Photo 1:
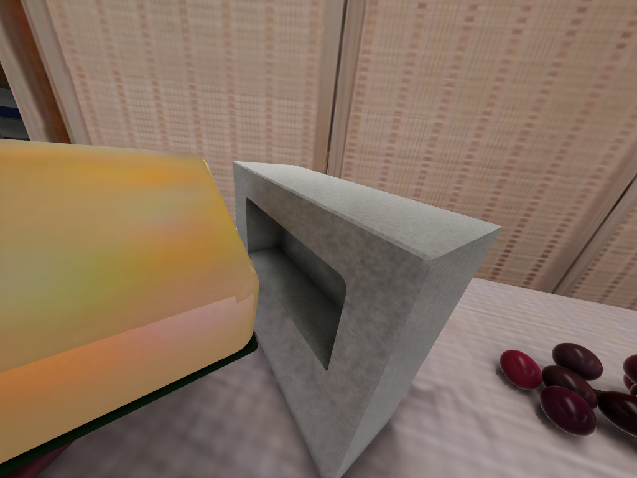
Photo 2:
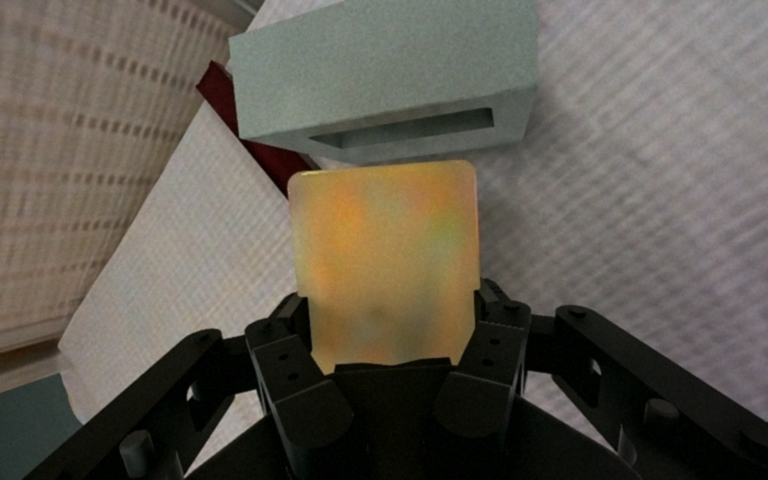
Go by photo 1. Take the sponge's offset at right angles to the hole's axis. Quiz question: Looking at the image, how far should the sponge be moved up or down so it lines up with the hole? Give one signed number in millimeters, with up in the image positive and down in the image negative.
-13.9 mm
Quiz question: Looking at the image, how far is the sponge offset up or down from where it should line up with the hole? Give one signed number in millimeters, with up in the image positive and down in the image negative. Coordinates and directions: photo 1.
+13.9 mm
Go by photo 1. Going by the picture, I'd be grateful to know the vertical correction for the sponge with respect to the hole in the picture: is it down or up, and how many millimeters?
Down, 13.9 mm
